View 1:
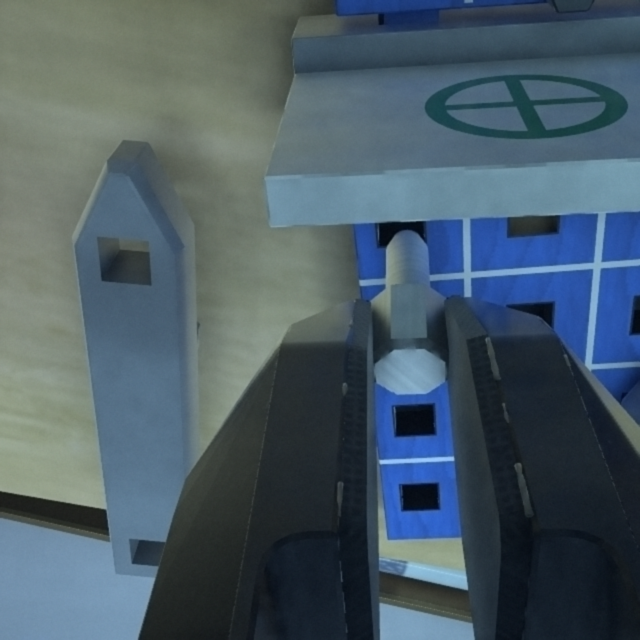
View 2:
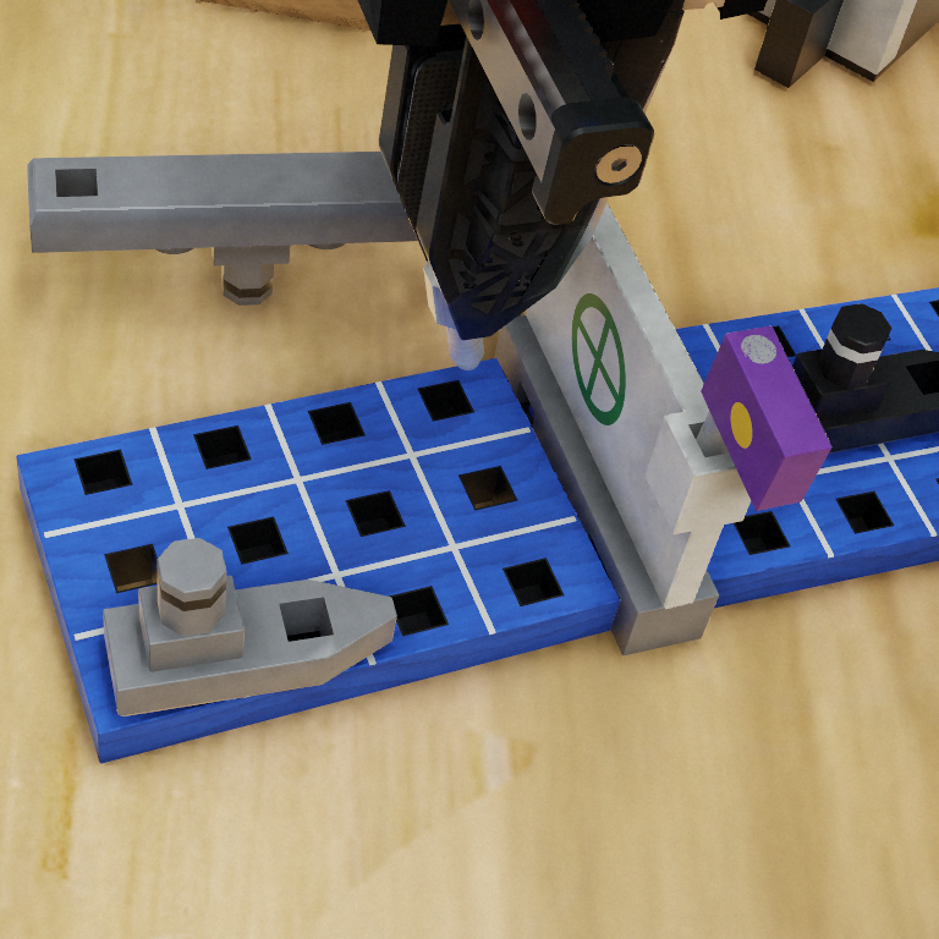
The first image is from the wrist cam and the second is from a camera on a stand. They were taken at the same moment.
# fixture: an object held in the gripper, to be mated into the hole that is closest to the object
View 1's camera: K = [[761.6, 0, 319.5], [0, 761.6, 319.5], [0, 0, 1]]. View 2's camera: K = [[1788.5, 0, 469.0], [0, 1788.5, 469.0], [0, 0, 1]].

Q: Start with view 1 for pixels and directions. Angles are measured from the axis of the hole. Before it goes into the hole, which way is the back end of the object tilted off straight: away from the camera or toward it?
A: The back end is tilted 11.8° away from the camera.
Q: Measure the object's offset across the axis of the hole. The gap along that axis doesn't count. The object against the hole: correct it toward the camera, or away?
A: away
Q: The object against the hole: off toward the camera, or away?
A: toward the camera
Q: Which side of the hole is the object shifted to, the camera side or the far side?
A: The camera side, 2.7 mm.
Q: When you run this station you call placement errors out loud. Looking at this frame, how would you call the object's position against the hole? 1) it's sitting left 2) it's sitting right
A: 2
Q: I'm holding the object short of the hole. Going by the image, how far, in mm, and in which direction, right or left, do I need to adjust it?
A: 0.8 mm, left
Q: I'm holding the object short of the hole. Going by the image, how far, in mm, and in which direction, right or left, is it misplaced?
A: 0.8 mm, right
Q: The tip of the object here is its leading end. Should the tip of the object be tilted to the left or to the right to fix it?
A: The tip should be tilted to the left.
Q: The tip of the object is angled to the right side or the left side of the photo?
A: It is angled to the right side.
